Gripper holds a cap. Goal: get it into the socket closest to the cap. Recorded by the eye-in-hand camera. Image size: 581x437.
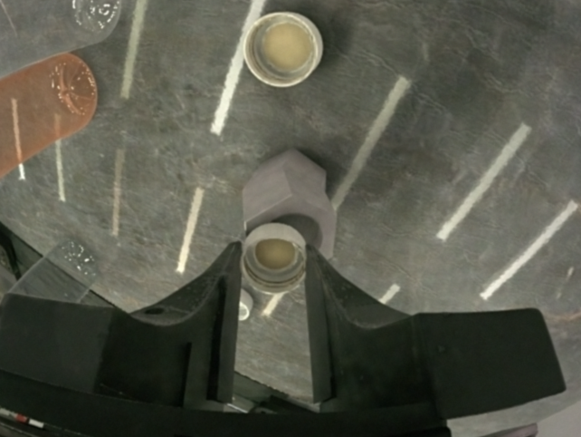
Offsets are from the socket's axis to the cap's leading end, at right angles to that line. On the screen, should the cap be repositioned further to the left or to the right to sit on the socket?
It should be repositioned further to the right.
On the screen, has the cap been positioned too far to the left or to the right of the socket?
It has been positioned too far to the left.
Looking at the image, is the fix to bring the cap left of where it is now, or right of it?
The fix is to bring it right.
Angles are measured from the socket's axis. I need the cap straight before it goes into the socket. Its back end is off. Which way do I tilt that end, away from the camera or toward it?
Away from the camera.
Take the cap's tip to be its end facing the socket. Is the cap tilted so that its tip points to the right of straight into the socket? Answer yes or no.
yes
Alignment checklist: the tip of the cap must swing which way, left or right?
left
